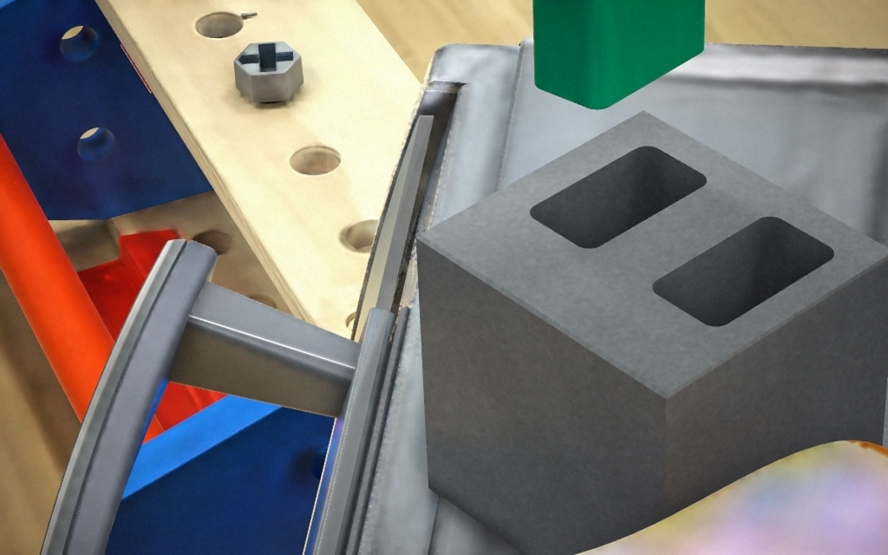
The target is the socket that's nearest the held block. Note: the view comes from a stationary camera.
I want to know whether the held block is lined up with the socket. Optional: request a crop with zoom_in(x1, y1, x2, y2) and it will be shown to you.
zoom_in(400, 0, 820, 420)
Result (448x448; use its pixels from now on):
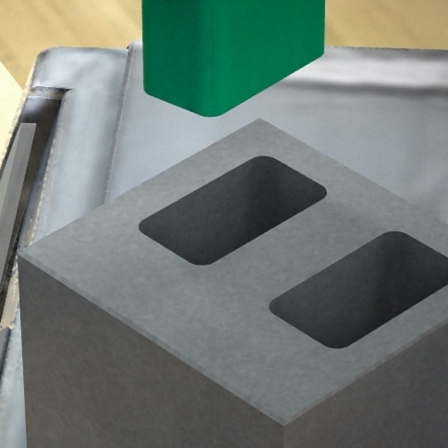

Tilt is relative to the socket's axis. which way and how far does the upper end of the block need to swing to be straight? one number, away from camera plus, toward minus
-5°

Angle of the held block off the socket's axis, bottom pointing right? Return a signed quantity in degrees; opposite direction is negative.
0

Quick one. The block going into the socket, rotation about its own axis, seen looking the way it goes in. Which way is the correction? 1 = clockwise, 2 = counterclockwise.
1

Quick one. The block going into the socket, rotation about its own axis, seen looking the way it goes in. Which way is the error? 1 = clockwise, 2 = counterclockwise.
2
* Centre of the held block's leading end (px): [234, 71]
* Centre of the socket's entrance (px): [233, 209]
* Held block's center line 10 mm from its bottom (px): [234, 13]
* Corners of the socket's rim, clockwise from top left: [131, 226], [263, 151], [334, 192], [201, 269]
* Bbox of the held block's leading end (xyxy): [136, 24, 331, 121]
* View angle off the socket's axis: 54°
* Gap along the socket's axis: 26.1 mm
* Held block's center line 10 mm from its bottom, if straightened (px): [234, 16]
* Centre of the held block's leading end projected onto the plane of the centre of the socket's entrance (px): [234, 209]
